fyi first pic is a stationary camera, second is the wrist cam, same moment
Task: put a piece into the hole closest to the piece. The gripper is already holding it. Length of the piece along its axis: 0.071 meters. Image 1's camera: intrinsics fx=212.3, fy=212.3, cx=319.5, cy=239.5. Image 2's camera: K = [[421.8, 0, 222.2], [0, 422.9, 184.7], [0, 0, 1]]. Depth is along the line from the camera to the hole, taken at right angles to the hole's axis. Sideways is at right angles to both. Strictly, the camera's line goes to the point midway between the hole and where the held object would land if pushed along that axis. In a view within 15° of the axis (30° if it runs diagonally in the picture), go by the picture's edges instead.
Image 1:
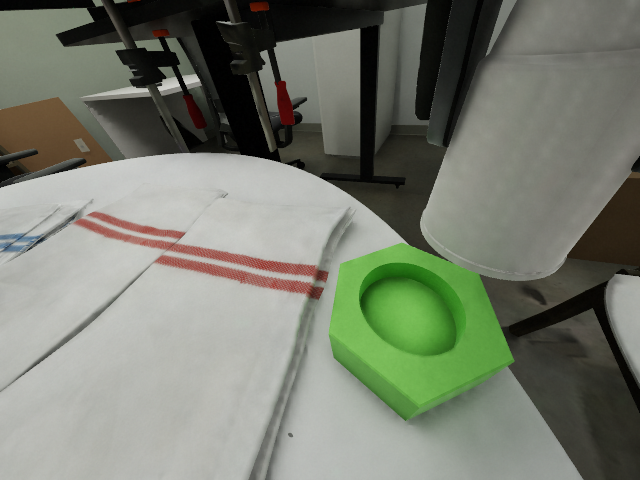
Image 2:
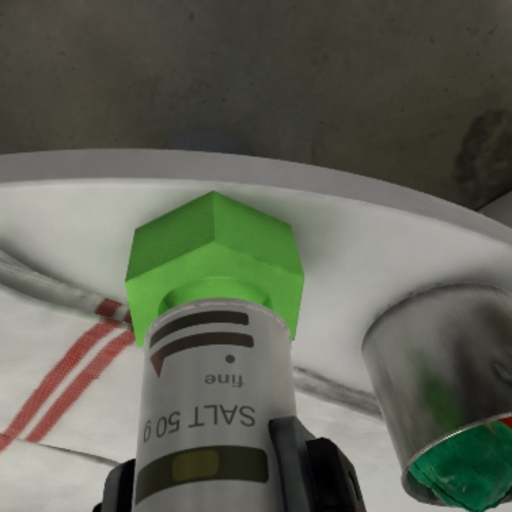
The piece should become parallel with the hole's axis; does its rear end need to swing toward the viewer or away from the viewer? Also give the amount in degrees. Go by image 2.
0 degrees
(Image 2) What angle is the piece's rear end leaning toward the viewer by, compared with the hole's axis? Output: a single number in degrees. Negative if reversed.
0
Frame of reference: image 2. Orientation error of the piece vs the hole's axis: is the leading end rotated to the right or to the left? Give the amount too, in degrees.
right, 1 degree
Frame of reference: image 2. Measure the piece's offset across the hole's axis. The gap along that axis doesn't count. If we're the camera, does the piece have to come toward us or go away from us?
away from us
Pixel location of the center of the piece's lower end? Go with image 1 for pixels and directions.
(482, 233)
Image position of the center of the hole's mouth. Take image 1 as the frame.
(408, 301)
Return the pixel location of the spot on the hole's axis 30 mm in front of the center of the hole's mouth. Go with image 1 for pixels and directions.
(421, 258)
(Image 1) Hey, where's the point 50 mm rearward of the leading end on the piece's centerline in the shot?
(567, 69)
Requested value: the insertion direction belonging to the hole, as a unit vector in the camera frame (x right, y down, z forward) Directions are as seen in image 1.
[0.12, 0.72, 0.68]
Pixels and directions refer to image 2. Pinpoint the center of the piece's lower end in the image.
(217, 342)
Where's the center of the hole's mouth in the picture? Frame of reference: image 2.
(215, 314)
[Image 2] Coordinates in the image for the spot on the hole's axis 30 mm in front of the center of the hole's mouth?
(218, 383)
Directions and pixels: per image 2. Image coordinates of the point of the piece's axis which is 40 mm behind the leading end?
(221, 490)
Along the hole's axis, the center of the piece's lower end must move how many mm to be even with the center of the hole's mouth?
32.1 mm
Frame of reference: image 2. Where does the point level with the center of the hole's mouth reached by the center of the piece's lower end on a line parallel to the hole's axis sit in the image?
(214, 268)
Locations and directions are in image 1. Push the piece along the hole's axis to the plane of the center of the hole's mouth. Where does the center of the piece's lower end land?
(456, 281)
